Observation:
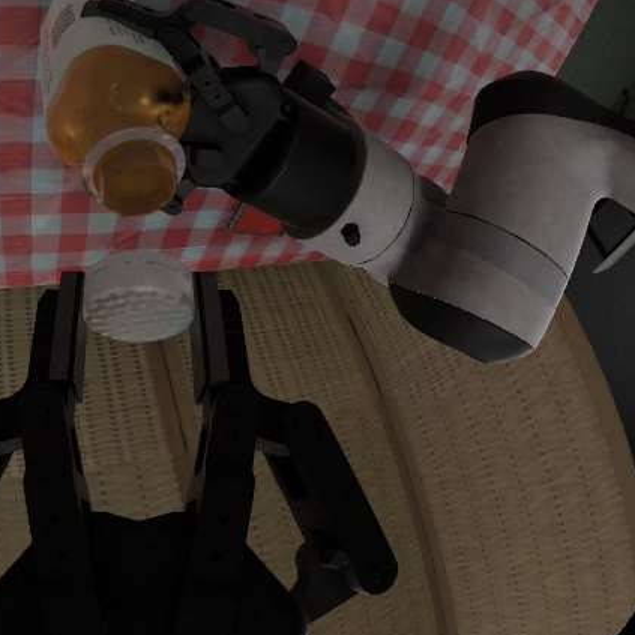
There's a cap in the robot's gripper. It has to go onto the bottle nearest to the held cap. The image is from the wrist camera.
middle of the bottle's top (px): (140, 191)
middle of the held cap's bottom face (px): (138, 283)
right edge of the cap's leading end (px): (192, 278)
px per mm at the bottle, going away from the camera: 1.8
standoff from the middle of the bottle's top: 37.9 mm
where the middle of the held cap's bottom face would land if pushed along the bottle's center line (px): (118, 200)

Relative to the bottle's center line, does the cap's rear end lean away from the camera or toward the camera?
toward

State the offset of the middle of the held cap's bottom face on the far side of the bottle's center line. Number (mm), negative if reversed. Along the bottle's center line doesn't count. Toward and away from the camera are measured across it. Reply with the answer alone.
2.1

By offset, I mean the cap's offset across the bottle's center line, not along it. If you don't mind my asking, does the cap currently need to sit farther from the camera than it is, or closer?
closer

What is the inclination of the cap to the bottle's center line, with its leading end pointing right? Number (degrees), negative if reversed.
11

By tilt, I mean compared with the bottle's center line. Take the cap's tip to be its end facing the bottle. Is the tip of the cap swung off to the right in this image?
Yes.
